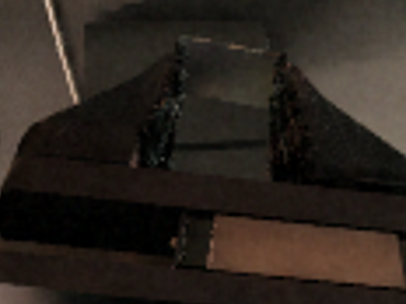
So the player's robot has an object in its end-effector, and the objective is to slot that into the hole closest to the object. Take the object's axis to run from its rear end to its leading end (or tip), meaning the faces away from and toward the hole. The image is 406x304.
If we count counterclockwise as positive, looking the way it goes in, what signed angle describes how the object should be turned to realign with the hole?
19°

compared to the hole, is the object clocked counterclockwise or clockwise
clockwise

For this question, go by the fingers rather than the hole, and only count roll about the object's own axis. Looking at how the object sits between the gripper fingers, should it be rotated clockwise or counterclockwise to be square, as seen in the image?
Counterclockwise

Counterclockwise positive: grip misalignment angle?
-7°
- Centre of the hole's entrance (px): [221, 145]
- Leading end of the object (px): [225, 100]
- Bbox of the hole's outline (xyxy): [167, 139, 274, 152]
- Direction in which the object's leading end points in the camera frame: [-0.11, 0.78, 0.62]
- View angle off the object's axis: 48°
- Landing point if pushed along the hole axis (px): [220, 146]
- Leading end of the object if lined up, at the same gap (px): [227, 99]
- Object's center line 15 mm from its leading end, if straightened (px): [231, 59]
